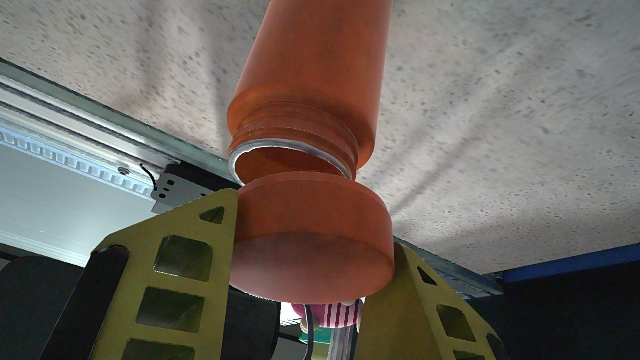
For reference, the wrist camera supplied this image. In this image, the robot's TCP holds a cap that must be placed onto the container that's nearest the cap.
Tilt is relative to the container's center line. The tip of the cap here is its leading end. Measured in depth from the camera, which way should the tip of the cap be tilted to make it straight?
Toward the camera
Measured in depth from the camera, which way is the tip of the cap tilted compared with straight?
Away from the camera
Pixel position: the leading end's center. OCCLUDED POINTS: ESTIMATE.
[307, 219]
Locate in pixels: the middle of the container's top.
[289, 180]
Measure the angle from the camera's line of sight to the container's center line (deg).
61°
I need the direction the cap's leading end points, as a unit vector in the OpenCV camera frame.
[0.03, -0.80, 0.60]
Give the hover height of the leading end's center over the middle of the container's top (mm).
12.2 mm
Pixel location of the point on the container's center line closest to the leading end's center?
[280, 213]
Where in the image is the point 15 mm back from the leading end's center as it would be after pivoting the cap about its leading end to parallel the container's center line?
[298, 265]
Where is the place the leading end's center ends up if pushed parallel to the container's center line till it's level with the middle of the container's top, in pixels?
[314, 186]
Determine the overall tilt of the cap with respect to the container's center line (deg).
10°
